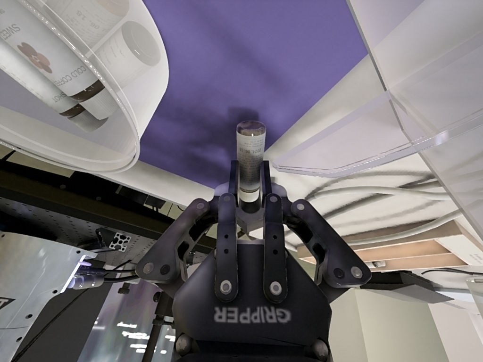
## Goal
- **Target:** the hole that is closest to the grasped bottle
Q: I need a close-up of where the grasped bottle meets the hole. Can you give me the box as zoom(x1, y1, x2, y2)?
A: zoom(200, 110, 310, 220)
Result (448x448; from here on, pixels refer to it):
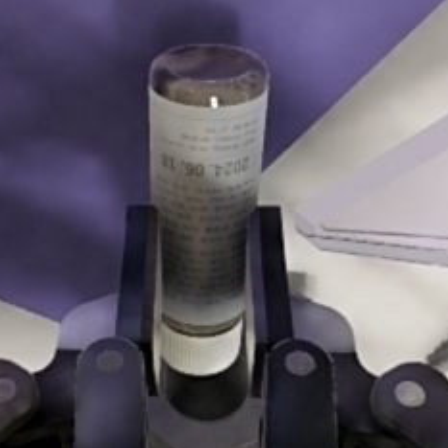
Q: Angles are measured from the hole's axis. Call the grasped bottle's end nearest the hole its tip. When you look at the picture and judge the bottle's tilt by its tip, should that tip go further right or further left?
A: The tip should go further right.
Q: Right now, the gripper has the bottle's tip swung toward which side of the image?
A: Left
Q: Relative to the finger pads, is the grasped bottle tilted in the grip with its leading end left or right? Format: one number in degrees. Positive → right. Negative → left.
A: -1
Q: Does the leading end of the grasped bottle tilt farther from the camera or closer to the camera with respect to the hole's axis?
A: Closer
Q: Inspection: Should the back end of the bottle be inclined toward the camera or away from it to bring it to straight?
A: The back end should be inclined 16° toward the camera.
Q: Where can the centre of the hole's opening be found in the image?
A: [206, 381]
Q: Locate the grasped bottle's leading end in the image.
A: [198, 347]
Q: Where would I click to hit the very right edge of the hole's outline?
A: [249, 381]
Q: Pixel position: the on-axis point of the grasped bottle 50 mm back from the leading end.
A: [204, 184]
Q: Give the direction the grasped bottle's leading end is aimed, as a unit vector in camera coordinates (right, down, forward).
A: [0.00, 0.78, 0.63]
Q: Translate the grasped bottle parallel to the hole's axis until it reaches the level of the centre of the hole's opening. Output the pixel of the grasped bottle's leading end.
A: [199, 382]
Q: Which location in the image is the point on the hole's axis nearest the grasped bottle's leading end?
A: [206, 347]
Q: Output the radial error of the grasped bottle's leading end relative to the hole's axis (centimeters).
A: 0.19 cm
